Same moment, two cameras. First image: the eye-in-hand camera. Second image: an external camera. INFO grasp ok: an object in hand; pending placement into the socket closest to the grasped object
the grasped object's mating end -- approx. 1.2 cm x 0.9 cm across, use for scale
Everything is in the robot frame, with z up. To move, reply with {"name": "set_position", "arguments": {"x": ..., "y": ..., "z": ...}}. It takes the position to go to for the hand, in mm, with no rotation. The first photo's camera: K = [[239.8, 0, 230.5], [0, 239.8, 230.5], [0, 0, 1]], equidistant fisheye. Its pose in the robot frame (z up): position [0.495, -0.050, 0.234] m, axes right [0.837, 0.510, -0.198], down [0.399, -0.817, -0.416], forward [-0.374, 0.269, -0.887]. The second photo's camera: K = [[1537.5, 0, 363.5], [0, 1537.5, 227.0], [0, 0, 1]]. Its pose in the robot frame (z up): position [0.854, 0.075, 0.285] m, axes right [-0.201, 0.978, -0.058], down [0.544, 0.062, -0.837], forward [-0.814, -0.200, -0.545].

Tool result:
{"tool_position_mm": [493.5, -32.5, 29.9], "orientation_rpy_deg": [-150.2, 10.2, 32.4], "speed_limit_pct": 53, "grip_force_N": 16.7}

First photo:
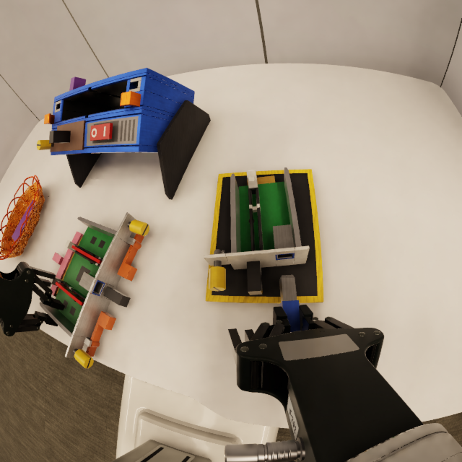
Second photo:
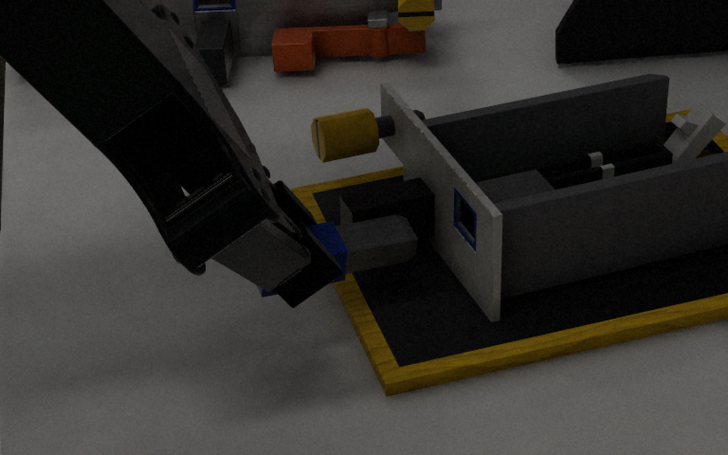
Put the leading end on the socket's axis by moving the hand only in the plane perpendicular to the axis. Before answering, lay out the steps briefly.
Now at [493.5, -32.5, 29.9]
Move by [0.1, 0.1, 1.8]
x: 493.5 + 0.1 = 493.6
y: -32.5 + 0.1 = -32.4
z: 29.9 + 1.8 = 31.7
Answer: {"name": "set_position", "arguments": {"x": 493.6, "y": -32.4, "z": 31.7}}
